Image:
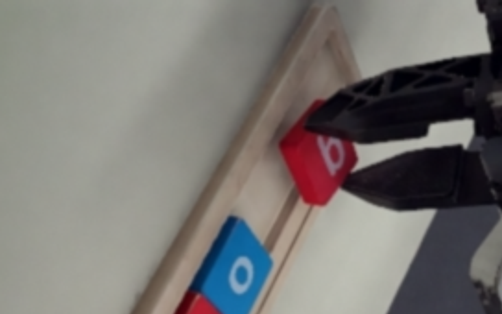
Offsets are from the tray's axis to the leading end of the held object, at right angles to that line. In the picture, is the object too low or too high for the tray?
It's too low in the picture.
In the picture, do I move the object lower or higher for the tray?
Move it higher in the picture.
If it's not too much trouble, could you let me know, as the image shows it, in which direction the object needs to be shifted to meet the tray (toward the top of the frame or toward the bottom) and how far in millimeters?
Toward the top of the frame, 3.7 mm
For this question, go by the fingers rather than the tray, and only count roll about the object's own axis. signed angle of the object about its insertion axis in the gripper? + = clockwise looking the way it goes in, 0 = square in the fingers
+9°
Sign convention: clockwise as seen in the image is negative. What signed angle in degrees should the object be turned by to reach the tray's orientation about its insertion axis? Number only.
11
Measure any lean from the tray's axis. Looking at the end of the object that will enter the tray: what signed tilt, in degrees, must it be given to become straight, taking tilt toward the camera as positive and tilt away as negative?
6°
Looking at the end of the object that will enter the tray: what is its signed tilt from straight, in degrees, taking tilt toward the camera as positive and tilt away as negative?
-6°
